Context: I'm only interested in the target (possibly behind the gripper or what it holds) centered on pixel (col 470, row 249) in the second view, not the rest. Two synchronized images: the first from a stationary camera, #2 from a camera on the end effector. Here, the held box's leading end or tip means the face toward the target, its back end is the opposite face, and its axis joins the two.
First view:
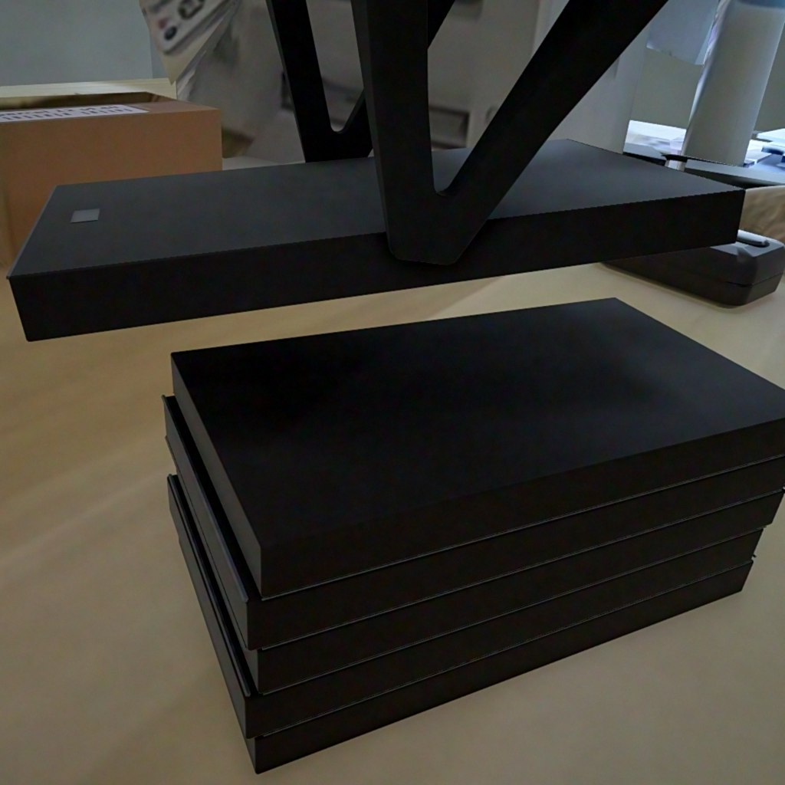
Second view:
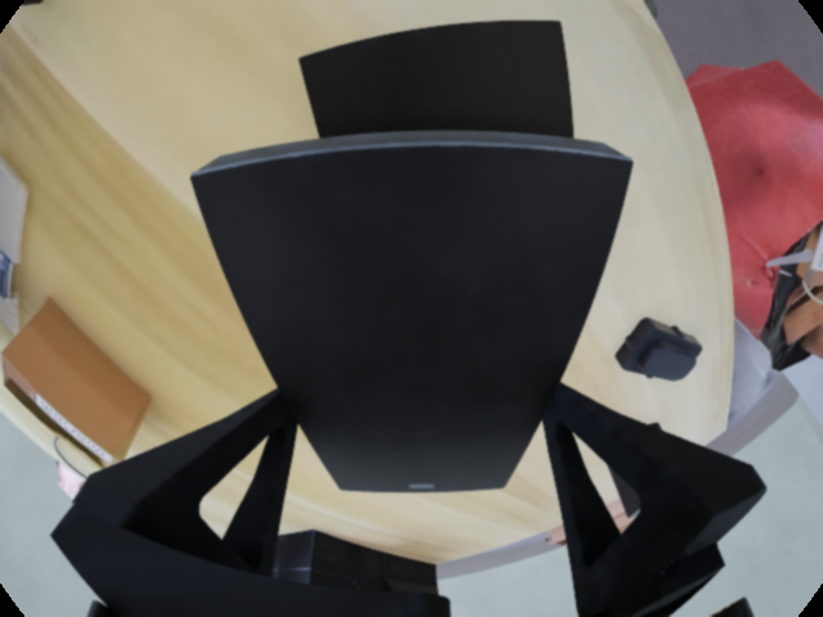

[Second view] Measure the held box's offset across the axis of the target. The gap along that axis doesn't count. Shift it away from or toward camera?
Toward

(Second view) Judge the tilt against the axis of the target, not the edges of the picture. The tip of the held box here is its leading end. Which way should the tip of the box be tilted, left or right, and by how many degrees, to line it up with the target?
Left, 4 degrees

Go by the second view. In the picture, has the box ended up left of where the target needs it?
Yes

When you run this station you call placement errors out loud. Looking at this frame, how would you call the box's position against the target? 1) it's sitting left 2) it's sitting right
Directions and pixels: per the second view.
1

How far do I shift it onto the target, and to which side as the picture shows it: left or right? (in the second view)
28.3 mm to the right

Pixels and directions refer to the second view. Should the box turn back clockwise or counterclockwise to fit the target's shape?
counterclockwise

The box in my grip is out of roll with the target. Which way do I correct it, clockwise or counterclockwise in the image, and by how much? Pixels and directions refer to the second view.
Counterclockwise, by 9°.

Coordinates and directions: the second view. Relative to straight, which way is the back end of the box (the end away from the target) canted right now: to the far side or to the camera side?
Far side

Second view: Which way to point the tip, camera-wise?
Away from the camera.

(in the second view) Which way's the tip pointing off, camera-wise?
Toward the camera.
